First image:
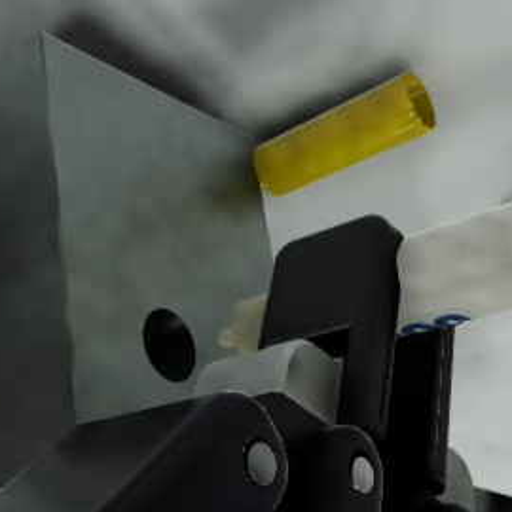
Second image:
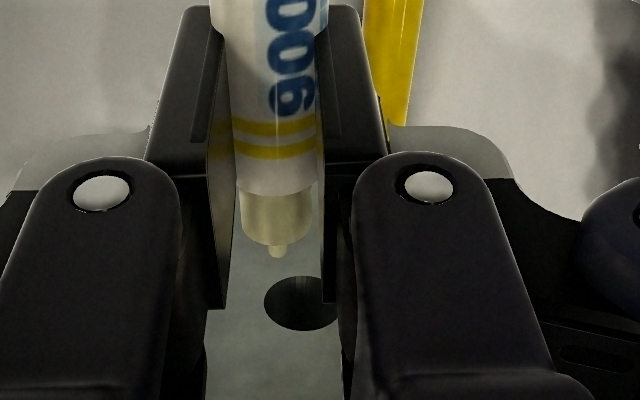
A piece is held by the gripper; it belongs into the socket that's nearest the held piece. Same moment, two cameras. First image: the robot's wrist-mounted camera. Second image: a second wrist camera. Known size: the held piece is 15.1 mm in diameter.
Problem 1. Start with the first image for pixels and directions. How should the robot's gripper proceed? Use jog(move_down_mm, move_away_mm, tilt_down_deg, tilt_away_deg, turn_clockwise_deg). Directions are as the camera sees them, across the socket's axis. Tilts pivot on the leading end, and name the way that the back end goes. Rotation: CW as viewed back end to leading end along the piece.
jog(-2.5, 9.2, -3, 5, 0)
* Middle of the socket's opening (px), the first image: (170, 345)
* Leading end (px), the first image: (219, 340)
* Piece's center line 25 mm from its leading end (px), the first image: (328, 308)
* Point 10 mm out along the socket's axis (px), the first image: (207, 331)
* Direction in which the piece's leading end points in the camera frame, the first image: [-0.77, 0.24, 0.59]
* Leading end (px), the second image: (277, 255)
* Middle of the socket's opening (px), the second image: (303, 302)
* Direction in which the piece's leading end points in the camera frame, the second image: [-0.02, 0.77, 0.64]
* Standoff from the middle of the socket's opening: 19 mm
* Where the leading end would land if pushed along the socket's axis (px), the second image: (277, 331)
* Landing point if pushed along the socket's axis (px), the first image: (146, 367)

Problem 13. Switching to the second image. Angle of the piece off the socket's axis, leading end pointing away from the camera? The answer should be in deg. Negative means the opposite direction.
5

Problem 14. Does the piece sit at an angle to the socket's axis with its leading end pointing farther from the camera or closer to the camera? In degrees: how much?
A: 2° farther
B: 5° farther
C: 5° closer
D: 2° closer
B
